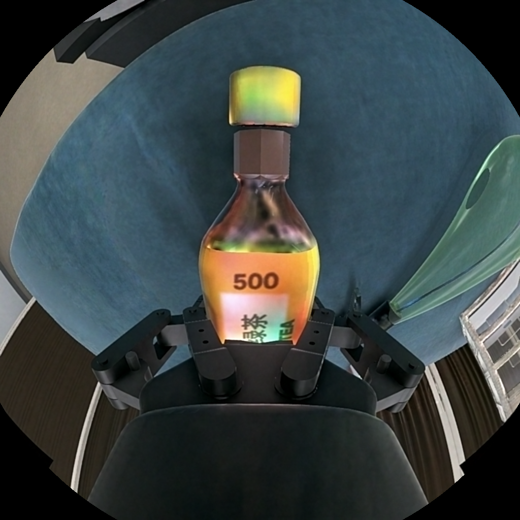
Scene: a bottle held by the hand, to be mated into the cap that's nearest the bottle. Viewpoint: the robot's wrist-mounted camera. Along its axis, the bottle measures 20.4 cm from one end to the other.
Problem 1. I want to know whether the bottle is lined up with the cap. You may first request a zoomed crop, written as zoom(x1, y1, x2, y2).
zoom(200, 70, 400, 270)
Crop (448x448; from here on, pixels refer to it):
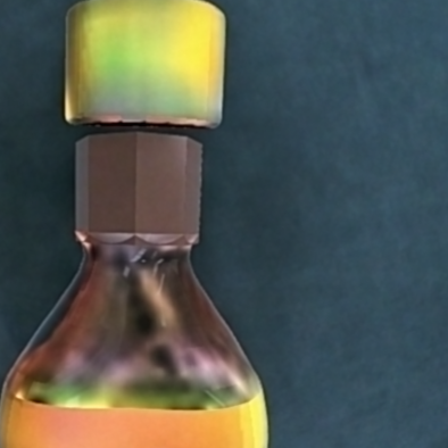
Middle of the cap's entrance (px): (143,124)
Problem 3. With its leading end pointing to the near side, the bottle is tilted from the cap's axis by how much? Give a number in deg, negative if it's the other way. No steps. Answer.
-8
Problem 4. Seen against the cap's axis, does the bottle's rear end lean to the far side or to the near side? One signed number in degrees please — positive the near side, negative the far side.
8
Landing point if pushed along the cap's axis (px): (139,124)
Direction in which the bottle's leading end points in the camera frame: [0.02, -0.89, -0.46]
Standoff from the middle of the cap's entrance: 4.0 mm
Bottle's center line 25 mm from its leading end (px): (136,249)
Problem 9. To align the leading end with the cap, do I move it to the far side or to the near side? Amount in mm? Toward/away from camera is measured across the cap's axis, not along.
Hard to tell from this view: somewhere between 24.0 mm to the near side and 5.0 mm to the far side. A closer look or another angle would help.
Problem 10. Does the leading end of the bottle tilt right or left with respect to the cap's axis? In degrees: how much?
0°
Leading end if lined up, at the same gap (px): (142,141)
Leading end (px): (138,141)
